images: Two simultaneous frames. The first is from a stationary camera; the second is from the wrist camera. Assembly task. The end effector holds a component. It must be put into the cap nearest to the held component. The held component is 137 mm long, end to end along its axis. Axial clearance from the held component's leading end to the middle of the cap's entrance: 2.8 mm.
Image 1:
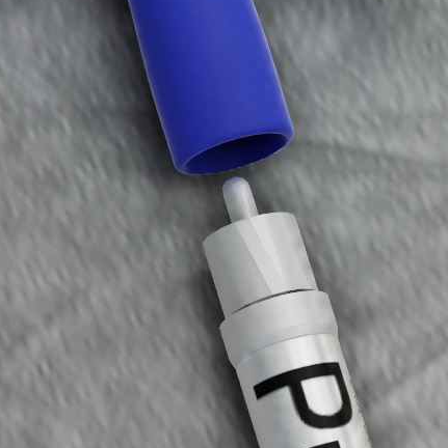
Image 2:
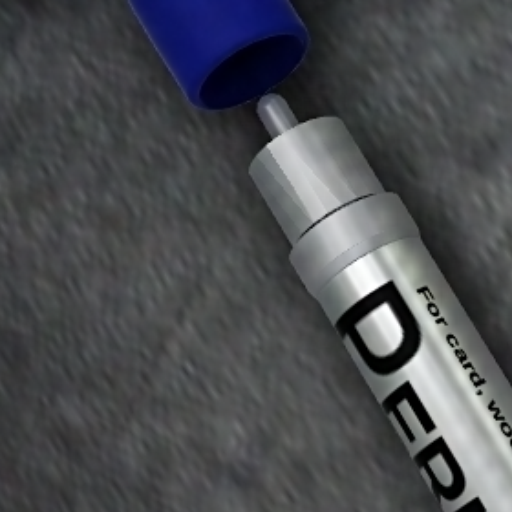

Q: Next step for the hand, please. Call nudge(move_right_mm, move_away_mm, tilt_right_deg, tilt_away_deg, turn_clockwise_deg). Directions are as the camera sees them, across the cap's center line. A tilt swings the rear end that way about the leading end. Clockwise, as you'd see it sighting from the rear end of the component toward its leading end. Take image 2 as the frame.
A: nudge(0.2, -1.6, 1, 1, 0)
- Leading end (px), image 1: (232,177)
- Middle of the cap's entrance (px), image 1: (235,153)
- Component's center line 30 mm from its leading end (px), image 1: (297,386)
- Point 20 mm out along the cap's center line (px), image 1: (277,292)
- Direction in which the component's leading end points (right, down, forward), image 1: [-0.29, -0.92, 0.25]
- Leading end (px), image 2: (265,96)
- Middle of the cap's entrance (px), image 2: (252,72)
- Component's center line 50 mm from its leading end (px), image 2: (477,448)
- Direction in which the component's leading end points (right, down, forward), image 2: [-0.52, -0.84, 0.16]
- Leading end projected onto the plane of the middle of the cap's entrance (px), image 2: (253,77)
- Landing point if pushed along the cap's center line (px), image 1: (226,158)

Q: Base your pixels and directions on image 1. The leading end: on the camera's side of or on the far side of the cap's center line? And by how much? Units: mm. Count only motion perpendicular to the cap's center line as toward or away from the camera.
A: Far side, 0.9 mm
